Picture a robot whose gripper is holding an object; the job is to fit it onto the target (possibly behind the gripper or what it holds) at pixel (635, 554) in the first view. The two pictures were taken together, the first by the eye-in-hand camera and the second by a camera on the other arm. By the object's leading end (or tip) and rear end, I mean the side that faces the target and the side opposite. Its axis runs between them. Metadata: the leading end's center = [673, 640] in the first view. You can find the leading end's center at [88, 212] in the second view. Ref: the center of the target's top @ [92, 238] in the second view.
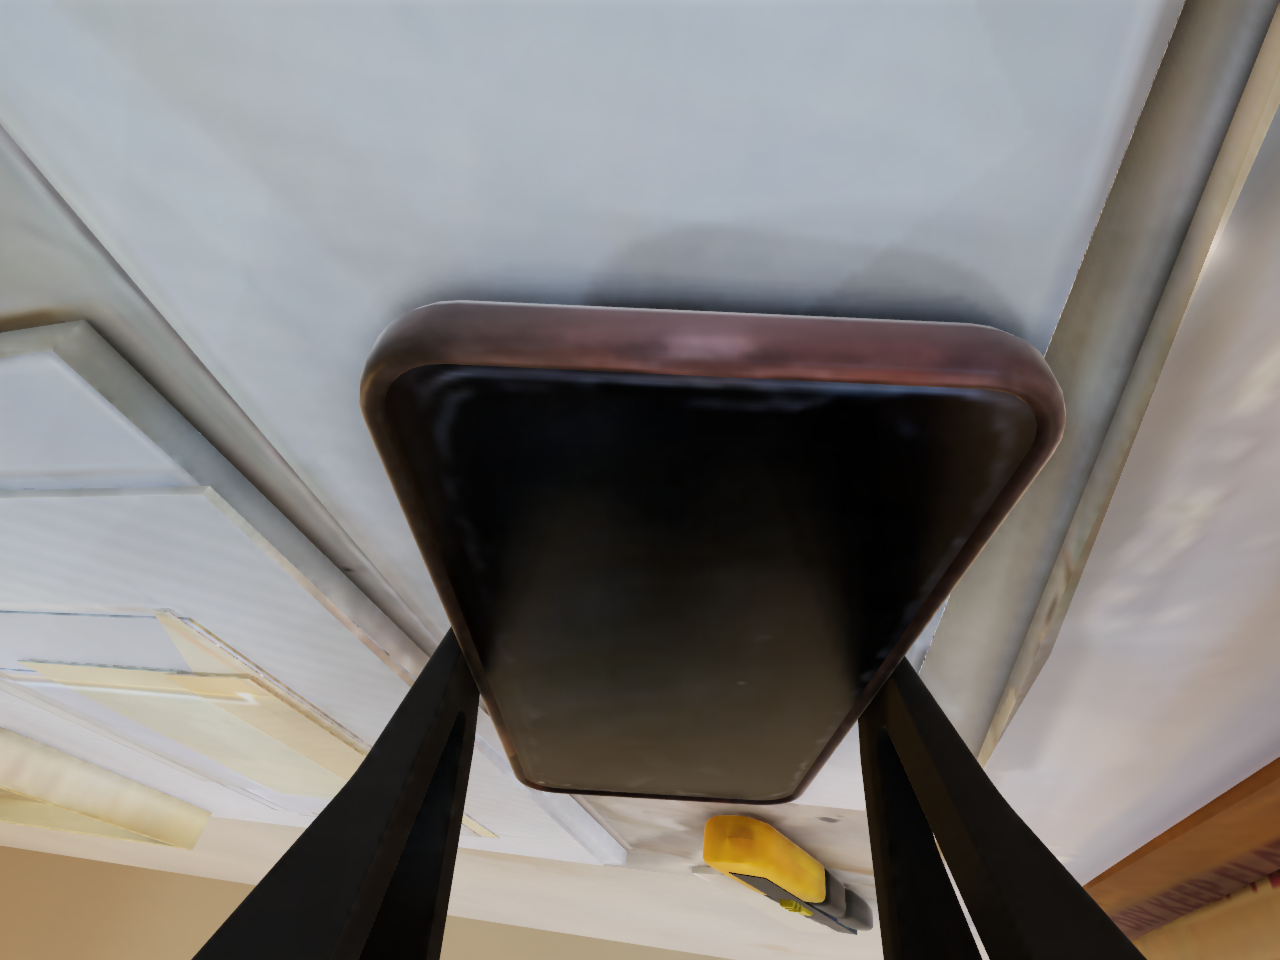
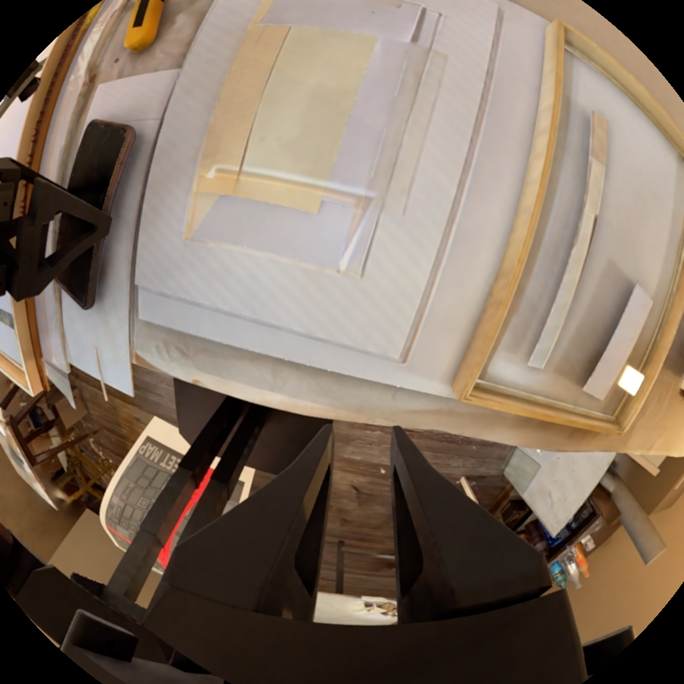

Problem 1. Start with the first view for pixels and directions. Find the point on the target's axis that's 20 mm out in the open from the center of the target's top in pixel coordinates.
[615, 664]
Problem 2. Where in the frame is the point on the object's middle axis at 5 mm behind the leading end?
[672, 665]
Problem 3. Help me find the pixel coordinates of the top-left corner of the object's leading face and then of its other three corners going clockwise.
[360, 288], [1074, 320], [790, 772], [526, 756]
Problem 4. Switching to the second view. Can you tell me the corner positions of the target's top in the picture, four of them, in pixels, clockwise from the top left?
[95, 84], [182, 68], [133, 400], [68, 362]
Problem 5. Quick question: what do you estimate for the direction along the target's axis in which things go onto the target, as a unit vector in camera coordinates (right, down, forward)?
[0.07, -0.37, 0.93]
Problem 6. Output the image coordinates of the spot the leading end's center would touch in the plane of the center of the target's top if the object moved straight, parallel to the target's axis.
[92, 212]
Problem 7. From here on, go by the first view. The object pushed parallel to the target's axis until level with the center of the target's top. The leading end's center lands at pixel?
[675, 617]
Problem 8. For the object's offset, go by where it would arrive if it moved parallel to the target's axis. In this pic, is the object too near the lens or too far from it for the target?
Too far
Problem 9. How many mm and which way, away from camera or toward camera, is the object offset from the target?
19.7 mm away from the camera.
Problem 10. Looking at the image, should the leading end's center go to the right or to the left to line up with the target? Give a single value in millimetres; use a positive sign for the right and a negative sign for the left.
-9.0
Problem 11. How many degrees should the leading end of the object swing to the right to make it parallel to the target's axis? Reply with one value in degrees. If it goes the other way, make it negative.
5.3
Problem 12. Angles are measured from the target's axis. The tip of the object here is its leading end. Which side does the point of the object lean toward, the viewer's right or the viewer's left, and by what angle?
The viewer's left, 5.3°
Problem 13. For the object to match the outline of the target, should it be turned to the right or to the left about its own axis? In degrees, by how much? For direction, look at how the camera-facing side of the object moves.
Left, 10.7 deg
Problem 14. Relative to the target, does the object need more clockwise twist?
No.
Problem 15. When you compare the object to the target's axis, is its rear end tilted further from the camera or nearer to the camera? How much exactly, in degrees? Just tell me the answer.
Nearer, 0.8 deg
